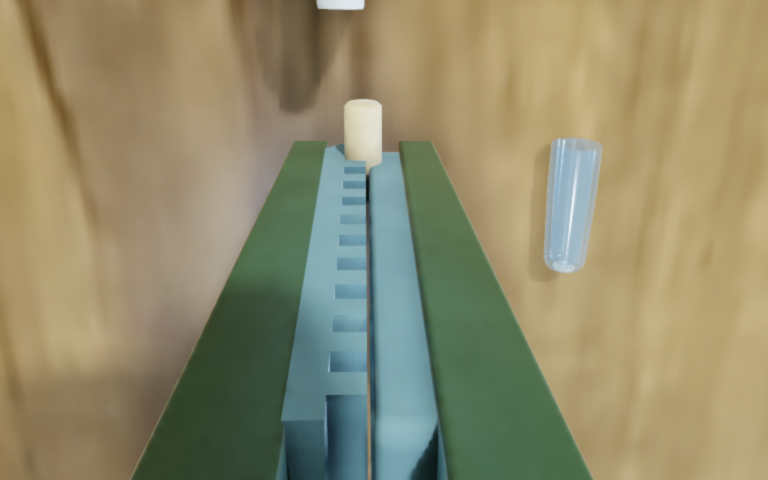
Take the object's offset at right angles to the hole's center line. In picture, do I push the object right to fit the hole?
No
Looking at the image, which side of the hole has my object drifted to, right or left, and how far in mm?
Right, 2.0 mm
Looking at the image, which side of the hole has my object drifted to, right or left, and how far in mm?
Right, 2.0 mm
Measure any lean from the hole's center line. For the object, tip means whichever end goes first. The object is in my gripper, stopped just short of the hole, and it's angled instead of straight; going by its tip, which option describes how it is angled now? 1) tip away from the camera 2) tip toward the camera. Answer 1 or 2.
2
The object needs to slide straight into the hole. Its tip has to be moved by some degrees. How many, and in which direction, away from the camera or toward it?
6 degrees, away from the camera.
